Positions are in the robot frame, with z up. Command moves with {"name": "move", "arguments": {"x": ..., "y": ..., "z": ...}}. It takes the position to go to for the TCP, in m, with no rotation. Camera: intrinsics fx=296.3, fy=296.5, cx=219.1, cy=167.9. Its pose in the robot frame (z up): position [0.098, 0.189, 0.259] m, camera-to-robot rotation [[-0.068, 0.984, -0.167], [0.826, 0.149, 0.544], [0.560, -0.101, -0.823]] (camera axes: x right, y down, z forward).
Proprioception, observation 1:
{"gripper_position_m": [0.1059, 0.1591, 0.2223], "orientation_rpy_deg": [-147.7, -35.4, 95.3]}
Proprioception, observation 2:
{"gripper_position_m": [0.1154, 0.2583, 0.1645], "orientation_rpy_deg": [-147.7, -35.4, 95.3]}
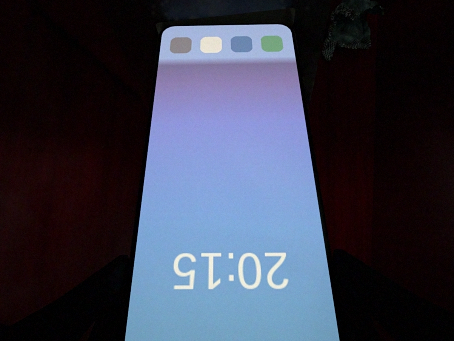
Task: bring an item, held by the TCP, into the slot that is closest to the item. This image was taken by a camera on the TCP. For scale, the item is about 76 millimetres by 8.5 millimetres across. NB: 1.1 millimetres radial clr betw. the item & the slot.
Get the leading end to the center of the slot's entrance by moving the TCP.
{"name": "move", "arguments": {"x": 0.1140, "y": 0.2563, "z": 0.1655}}
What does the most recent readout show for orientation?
[-147.7, -35.4, 95.3]
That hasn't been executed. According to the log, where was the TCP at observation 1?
[0.1059, 0.1591, 0.2223]
